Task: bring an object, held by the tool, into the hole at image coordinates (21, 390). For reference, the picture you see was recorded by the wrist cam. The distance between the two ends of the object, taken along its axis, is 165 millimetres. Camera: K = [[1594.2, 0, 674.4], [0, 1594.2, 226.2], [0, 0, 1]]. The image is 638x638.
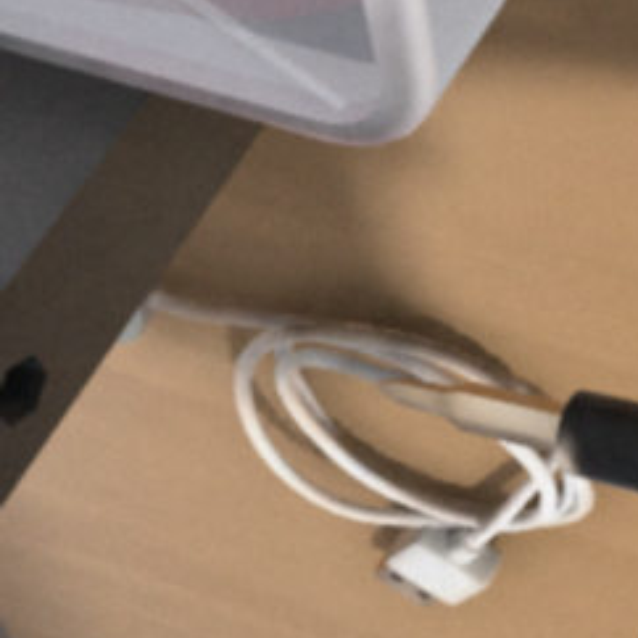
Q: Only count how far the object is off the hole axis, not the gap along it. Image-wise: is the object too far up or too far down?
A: Too far up
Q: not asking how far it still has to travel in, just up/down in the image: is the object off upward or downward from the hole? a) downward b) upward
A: b
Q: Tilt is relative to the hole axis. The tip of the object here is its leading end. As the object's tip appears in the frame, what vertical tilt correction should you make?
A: Tip tilted up
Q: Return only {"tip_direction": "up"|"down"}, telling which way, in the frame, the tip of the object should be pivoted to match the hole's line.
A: {"tip_direction": "up"}
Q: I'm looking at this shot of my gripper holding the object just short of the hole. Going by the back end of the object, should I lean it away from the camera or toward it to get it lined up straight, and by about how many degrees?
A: Away from the camera, 5.3°
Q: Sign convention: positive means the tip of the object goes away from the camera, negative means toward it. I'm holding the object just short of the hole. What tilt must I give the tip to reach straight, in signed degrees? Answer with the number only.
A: -5.3
